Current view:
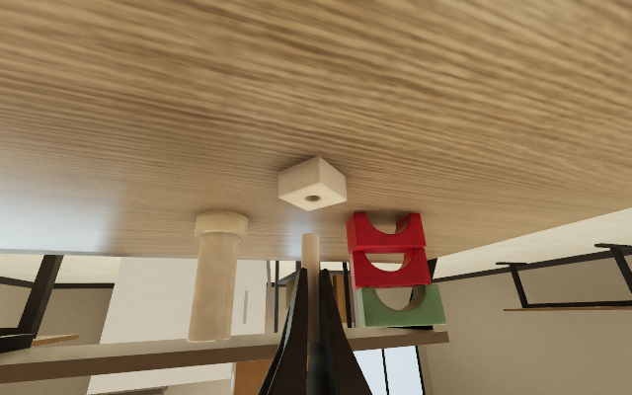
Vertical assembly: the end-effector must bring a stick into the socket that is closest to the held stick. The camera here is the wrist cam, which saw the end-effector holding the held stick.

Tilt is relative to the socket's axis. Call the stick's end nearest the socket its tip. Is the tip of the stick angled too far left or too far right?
Too far right
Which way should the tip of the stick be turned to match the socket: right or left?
Left
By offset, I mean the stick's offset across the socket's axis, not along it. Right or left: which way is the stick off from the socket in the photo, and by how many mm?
Left, 1.9 mm
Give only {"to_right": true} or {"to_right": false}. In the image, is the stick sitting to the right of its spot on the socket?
{"to_right": false}
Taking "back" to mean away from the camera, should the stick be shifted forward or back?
back
